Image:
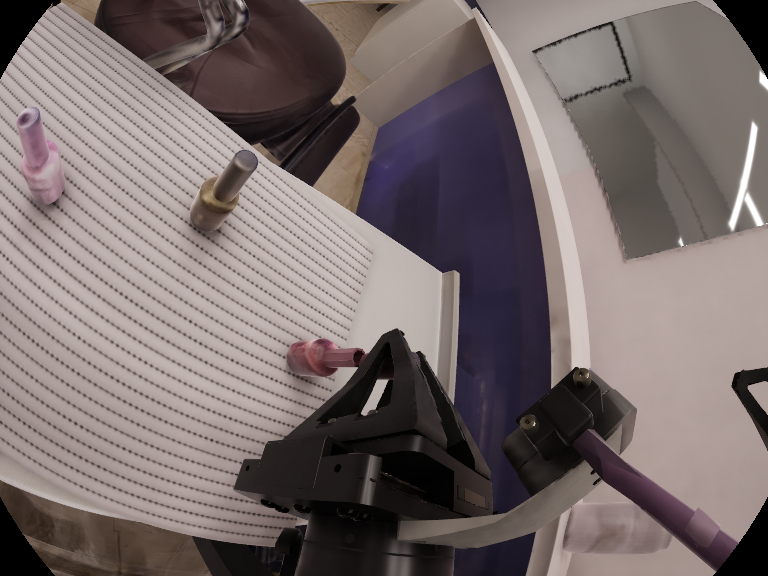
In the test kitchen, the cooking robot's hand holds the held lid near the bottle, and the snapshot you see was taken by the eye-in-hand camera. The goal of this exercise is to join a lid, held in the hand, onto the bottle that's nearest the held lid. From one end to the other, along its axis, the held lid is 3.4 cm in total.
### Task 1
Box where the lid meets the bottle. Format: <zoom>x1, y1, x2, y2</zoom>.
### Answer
<zoom>320, 310, 420, 410</zoom>
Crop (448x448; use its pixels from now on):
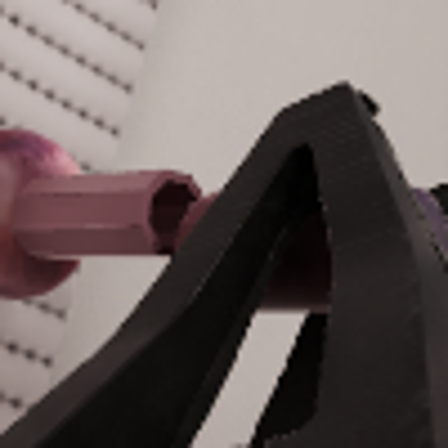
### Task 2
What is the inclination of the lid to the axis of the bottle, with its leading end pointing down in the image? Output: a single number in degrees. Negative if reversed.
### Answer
0.2
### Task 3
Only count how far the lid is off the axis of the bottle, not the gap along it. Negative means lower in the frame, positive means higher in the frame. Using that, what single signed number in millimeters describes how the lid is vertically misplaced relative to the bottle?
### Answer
-5.2 mm
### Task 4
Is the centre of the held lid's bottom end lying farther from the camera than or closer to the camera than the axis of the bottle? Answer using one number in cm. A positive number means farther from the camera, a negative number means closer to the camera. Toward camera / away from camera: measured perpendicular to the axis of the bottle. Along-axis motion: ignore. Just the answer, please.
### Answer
0.33
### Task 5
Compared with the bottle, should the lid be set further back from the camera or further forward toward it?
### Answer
Further forward
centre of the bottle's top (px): (174, 214)
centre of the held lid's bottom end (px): (215, 252)
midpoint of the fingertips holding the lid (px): (369, 163)
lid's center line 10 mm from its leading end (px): (270, 251)
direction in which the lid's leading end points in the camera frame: [-0.73, 0.19, 0.66]
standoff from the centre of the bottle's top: 0.43 cm
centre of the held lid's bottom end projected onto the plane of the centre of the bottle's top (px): (194, 252)
